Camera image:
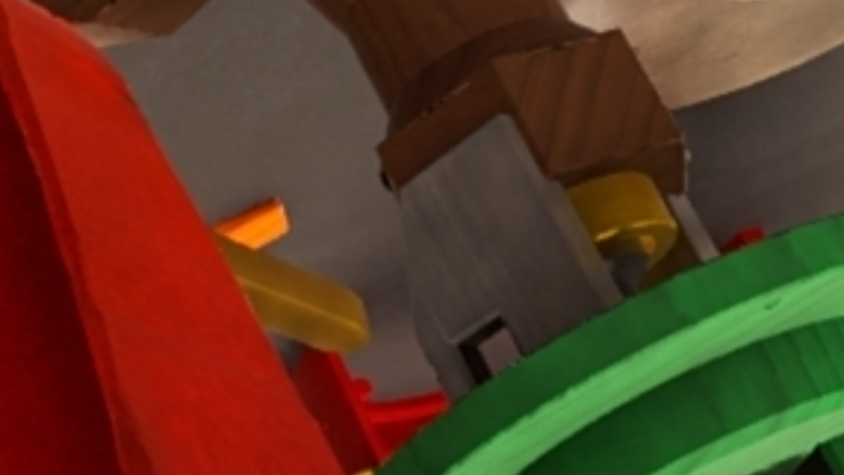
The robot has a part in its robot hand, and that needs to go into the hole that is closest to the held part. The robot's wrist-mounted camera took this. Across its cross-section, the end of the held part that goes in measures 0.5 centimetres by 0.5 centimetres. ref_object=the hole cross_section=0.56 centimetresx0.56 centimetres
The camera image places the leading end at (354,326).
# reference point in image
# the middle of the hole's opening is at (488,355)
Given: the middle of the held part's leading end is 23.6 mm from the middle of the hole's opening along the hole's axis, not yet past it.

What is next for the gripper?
Swing the part's tail end 11.2° down in the image and 2.6° away from the camera, pivoting on its leading end. Turn it 7.2° counterclockwise, as seen from its tail end. Shift the part 2.4 mm down in the image and 0.5 mm away from the camera. Then slide it straight in.
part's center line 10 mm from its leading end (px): (294,302)
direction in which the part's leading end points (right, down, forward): [0.60, 0.27, 0.75]
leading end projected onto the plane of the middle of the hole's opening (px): (493,331)
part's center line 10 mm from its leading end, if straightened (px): (288,324)
